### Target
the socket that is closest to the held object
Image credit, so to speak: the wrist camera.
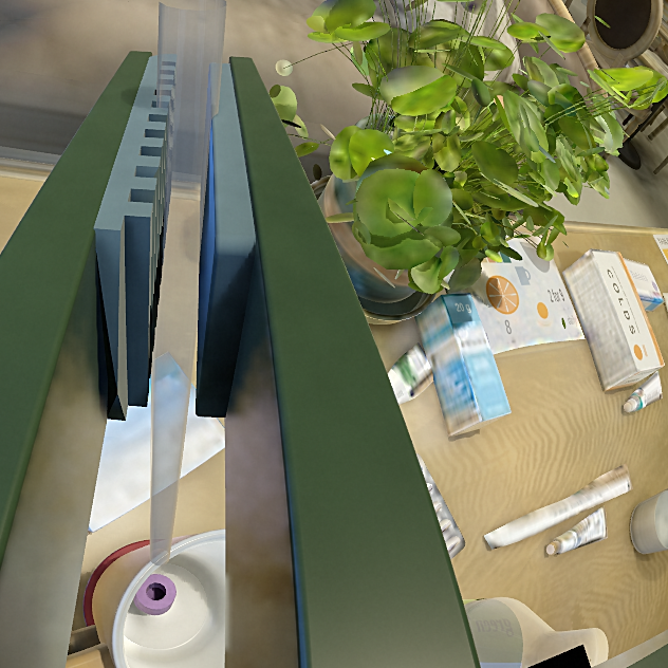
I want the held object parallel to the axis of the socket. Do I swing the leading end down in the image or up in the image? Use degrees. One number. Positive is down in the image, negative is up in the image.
-3.8
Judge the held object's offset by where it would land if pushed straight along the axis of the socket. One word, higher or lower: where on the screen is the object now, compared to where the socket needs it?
higher
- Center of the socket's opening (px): [156, 591]
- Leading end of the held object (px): [159, 557]
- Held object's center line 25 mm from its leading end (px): [161, 538]
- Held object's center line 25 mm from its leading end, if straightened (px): [161, 543]
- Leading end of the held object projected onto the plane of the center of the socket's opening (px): [156, 584]
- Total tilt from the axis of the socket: 3.8°
